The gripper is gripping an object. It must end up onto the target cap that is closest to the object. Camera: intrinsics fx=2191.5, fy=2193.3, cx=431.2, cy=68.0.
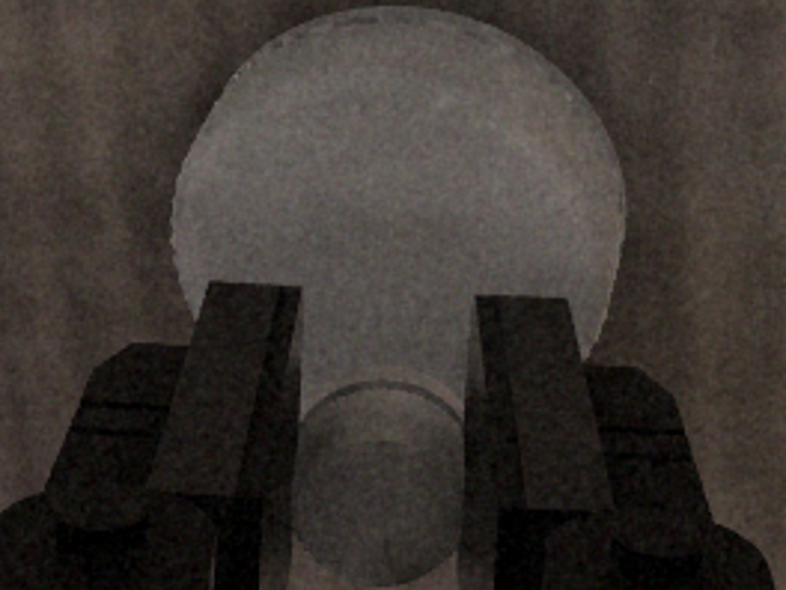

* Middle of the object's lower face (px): [383, 448]

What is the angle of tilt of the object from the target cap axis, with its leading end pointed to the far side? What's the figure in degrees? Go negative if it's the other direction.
12

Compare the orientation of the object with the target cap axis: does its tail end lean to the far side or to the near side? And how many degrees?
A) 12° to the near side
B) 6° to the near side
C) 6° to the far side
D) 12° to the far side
A
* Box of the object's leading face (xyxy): [290, 364, 476, 529]
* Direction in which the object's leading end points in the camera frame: [0.01, -0.30, 0.95]
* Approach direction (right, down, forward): [0.18, -0.45, 0.87]

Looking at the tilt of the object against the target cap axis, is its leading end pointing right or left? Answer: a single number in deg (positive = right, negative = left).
-6
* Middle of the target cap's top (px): [382, 272]
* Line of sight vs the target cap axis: 34°

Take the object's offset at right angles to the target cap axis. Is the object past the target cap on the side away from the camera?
Yes
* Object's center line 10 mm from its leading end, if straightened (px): [355, 531]
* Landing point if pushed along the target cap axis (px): [432, 298]
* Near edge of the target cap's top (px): [444, 90]
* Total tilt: 14°
